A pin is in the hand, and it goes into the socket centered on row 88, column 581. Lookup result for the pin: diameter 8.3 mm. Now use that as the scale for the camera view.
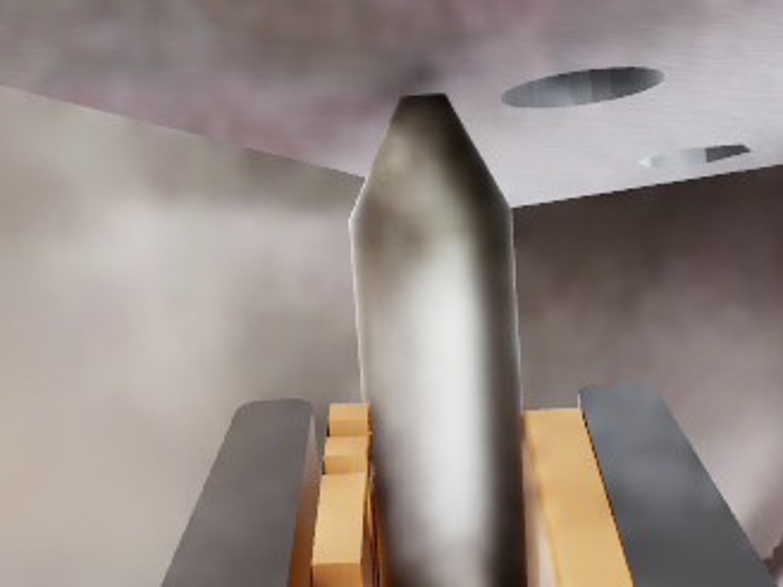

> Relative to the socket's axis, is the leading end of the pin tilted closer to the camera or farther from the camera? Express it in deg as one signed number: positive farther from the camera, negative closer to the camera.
-9

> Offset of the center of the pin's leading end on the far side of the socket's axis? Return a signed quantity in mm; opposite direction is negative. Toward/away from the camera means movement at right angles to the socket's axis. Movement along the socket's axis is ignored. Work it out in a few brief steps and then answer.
Leading end at [422, 95], socket at [581, 88]
Gap along the axis ≈ 0.9 mm
Pushed straight in, it lands at [420, 77]
Its miss has a component of 31.8 px closer to the camera
Scale that way ≈ 4.12 px/mm
Offset = 31.8 / 4.12 = 7.7 mm
Answer: -7.7

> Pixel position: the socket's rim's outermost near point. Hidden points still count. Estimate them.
[584, 70]

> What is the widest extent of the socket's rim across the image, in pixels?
168

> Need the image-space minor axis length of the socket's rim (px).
35

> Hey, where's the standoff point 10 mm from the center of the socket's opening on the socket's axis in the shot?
[599, 266]

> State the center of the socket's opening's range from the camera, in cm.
7.8 cm

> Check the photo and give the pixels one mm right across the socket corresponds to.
18.2

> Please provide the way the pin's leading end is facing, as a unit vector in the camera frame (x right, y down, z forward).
[-0.07, -0.98, -0.16]

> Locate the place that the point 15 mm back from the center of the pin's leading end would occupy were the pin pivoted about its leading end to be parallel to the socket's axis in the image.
[451, 388]
